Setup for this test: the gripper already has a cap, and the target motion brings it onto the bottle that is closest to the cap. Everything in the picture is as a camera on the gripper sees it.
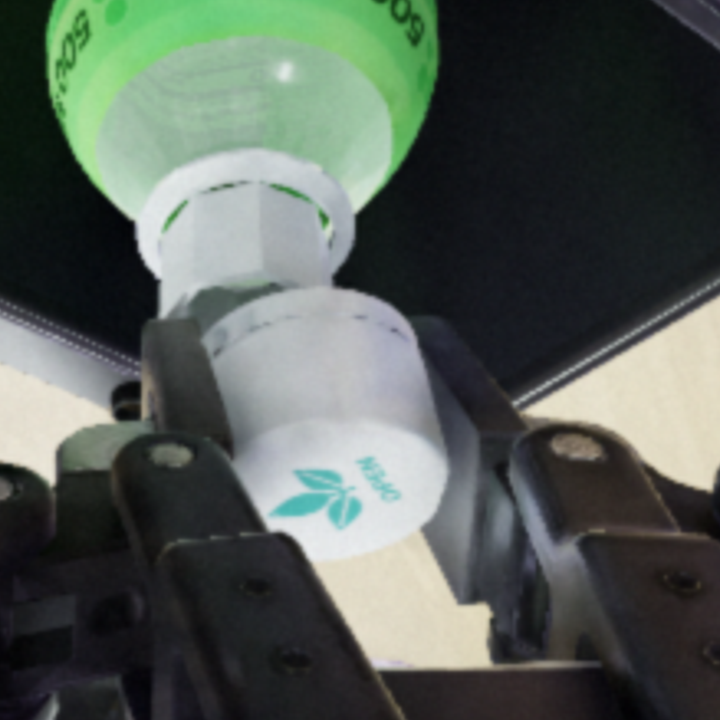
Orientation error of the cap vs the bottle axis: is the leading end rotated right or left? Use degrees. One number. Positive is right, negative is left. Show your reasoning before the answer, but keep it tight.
Leading end at (301, 365)
20 mm back along its center line: (325, 492)
If it were straight, that would be at (310, 495)
The difference has a component of 15.8 px right
At about 8.54 px/mm, that's 15.8 / 8.54 = 1.9 mm
Its rear end leans asin(1.9 / 20) = 5° that way, so its leading end points left
Answer: -5

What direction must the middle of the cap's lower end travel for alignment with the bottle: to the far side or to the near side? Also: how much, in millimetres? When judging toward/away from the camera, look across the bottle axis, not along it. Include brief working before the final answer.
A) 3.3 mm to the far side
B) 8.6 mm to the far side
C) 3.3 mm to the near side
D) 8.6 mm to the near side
Leading end at (301, 365), bottle at (248, 331)
Gap along the axis ≈ 9.1 mm
Pushed straight on, it lands at (297, 313)
Its miss has a component of 15.8 px to the near side
Scale that way ≈ 4.82 px/mm
Offset = 15.8 / 4.82 = 3.3 mm
Answer: A

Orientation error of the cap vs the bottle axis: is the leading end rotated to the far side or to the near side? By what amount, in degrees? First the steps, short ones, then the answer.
Leading end at (301, 365)
20 mm back along its center line: (325, 492)
If it were straight, that would be at (310, 495)
The difference has a component of 1.7 px to the near side
At about 4.68 px/mm, that's 1.7 / 4.68 = 0.4 mm
Its rear end leans asin(0.4 / 20) = 1° that way, so its leading end points to the far side
Answer: 1 degree to the far side
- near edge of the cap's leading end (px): (298, 286)
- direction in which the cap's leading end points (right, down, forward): [-0.02, -0.71, 0.70]
